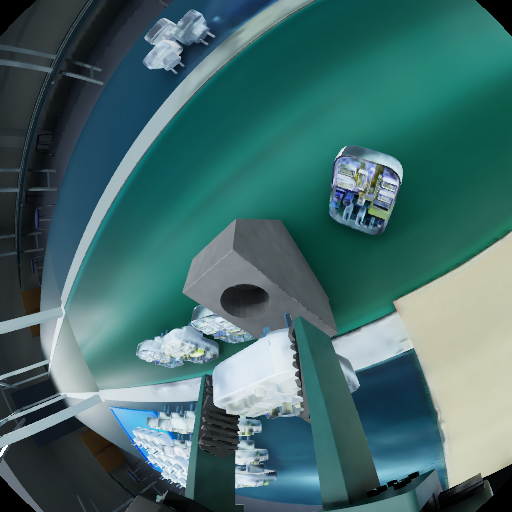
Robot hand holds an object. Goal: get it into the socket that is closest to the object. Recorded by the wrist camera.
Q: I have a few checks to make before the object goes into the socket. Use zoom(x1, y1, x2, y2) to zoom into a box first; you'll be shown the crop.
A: zoom(160, 220, 410, 470)
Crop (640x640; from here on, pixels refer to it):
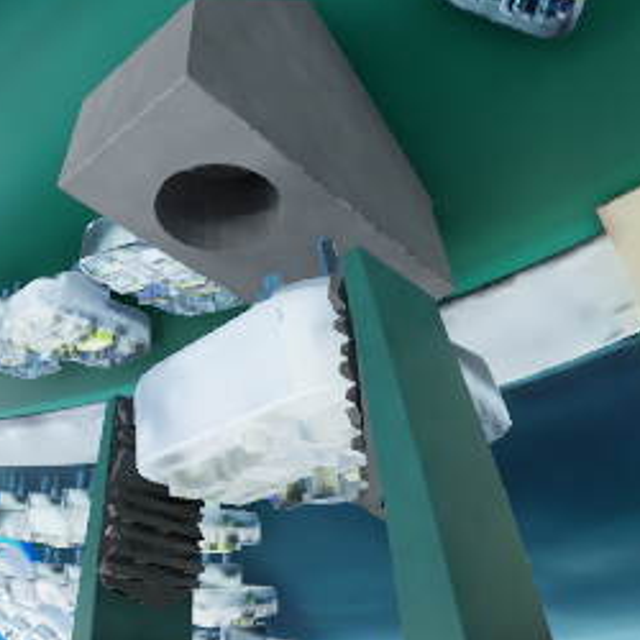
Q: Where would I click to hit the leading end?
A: [297, 257]
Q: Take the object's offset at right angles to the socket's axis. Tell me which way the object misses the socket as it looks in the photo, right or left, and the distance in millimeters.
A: Right, 22.2 millimeters
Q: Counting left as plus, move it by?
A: 22.2 mm
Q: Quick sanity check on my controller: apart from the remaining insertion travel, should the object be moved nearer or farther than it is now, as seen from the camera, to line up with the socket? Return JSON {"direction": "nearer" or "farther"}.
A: {"direction": "farther"}
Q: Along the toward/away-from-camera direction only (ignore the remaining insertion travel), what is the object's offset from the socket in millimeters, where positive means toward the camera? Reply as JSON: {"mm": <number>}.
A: {"mm": 5.8}
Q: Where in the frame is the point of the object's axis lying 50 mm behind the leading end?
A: [337, 425]
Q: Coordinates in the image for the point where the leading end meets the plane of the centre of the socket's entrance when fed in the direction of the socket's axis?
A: [291, 195]
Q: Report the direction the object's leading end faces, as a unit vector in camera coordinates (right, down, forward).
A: [-0.13, -0.59, 0.79]
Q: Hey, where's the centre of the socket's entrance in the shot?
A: [218, 211]
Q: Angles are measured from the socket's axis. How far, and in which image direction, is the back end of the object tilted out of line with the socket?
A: 6° to the right
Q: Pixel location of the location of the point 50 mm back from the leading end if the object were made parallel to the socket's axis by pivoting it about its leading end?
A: [312, 427]
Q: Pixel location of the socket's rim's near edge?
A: [214, 163]
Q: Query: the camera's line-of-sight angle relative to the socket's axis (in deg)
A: 47°
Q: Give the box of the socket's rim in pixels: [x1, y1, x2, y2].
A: [154, 163, 283, 251]
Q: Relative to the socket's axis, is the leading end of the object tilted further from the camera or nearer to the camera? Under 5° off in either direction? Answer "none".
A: none
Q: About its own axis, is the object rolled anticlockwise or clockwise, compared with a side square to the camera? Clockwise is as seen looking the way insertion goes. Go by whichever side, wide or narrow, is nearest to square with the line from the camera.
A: Anticlockwise
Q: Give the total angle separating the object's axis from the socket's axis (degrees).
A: 6°
